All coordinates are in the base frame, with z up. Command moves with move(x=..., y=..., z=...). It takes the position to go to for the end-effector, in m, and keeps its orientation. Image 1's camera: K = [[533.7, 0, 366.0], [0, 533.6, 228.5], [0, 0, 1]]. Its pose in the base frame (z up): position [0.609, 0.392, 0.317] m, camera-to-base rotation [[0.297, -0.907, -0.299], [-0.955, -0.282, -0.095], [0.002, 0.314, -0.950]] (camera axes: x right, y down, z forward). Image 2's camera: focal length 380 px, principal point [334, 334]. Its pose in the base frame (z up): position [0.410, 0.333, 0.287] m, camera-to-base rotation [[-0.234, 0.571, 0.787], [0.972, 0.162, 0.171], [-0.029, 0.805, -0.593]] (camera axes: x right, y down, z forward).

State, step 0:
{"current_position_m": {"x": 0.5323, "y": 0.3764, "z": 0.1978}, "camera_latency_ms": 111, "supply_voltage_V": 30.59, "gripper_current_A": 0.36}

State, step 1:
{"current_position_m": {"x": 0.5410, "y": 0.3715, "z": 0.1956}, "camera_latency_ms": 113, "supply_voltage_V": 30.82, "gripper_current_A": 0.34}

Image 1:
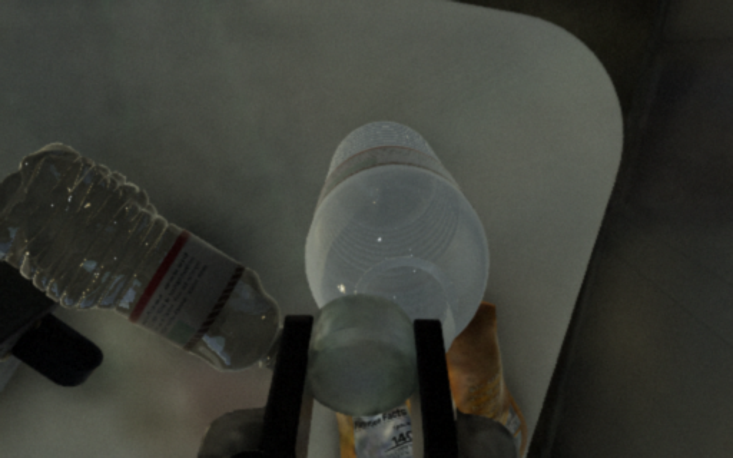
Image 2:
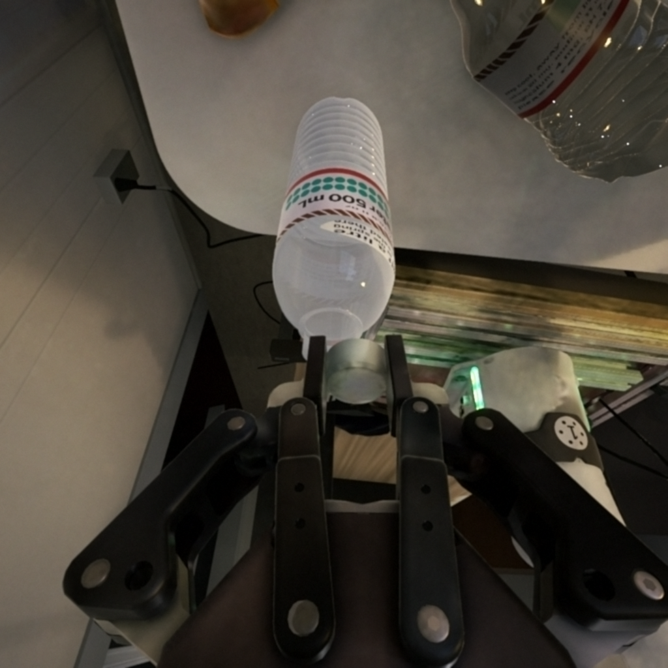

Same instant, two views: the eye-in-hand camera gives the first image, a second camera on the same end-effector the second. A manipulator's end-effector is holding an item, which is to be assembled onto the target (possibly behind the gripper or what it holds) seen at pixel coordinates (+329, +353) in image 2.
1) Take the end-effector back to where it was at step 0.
move(x=0.5323, y=0.3764, z=0.1978)
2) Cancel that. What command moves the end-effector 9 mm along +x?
move(x=0.5500, y=0.3715, z=0.1956)
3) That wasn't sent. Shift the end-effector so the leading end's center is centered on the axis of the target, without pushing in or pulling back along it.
move(x=0.5446, y=0.3600, z=0.1956)
